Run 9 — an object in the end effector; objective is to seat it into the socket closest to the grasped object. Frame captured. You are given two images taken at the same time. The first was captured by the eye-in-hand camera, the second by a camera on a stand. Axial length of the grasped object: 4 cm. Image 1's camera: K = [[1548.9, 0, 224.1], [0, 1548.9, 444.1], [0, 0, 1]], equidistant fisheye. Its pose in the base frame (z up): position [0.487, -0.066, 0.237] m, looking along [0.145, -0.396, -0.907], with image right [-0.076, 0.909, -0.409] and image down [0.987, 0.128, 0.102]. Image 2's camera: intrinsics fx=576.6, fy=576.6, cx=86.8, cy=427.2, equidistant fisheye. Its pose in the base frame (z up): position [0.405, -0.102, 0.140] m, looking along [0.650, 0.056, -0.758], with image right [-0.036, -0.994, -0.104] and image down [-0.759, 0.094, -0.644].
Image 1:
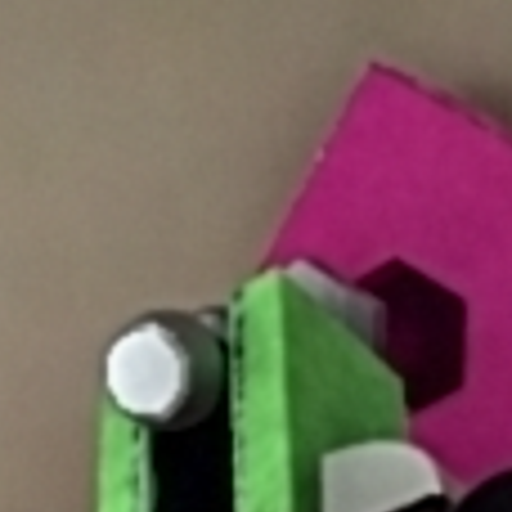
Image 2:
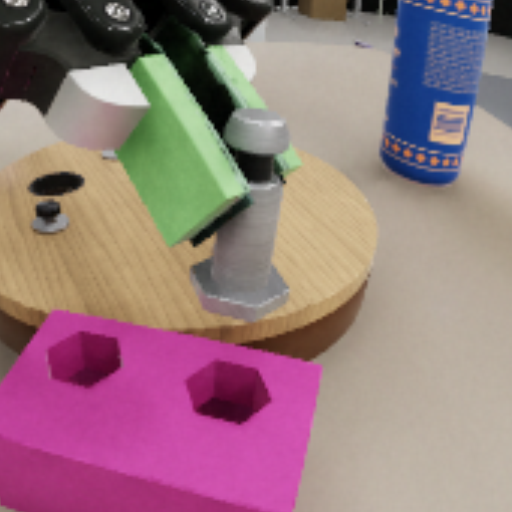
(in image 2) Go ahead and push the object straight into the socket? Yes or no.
No. Tilt the object's rear end 3° left, pivoting on its leading end. Then slide it straight in.
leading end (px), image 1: (317, 349)
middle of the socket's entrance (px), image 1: (394, 341)
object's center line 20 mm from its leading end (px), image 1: (240, 360)
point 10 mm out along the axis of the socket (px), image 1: (370, 344)
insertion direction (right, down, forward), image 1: [0.41, -0.10, 0.91]
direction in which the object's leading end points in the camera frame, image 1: [0.46, -0.11, 0.88]
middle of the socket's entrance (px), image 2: (227, 390)
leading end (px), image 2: (237, 294)
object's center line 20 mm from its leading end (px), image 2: (248, 212)
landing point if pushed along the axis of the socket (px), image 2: (228, 390)
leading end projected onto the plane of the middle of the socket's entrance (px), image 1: (394, 339)
